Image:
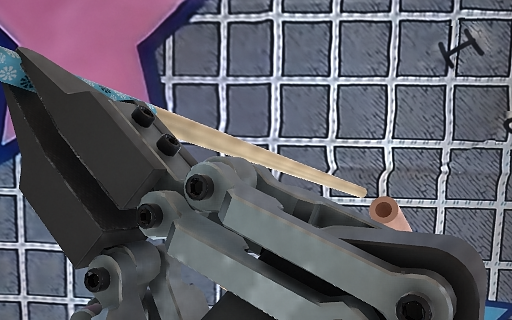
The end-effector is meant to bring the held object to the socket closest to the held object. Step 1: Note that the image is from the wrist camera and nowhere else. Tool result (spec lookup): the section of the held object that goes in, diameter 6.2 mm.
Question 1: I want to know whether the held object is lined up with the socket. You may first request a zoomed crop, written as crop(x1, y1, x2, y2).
crop(320, 150, 420, 250)
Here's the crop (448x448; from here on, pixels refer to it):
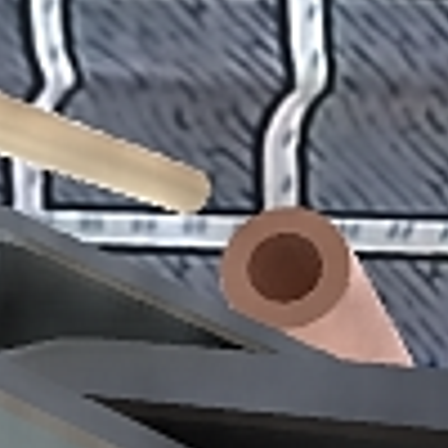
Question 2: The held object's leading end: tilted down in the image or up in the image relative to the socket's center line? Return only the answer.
up
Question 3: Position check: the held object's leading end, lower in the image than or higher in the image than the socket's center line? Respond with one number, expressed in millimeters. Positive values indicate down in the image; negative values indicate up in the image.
-4.4
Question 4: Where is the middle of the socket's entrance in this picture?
[284, 267]
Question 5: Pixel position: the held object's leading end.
[192, 192]
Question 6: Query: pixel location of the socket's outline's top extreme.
[280, 232]
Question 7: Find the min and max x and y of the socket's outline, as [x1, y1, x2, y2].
[247, 232, 322, 302]
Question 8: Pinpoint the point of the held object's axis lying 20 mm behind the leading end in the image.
[116, 164]
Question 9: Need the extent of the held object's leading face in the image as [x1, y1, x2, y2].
[171, 169, 213, 214]
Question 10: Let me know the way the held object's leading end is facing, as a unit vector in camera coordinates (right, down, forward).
[0.60, 0.21, 0.77]
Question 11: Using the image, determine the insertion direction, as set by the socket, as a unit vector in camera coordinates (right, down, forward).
[0.41, 0.42, 0.81]
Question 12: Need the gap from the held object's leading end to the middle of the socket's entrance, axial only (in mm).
18.6
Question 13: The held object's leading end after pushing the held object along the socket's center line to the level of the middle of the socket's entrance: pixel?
[227, 244]
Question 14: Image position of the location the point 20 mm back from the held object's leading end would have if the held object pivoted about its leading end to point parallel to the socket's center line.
[150, 129]
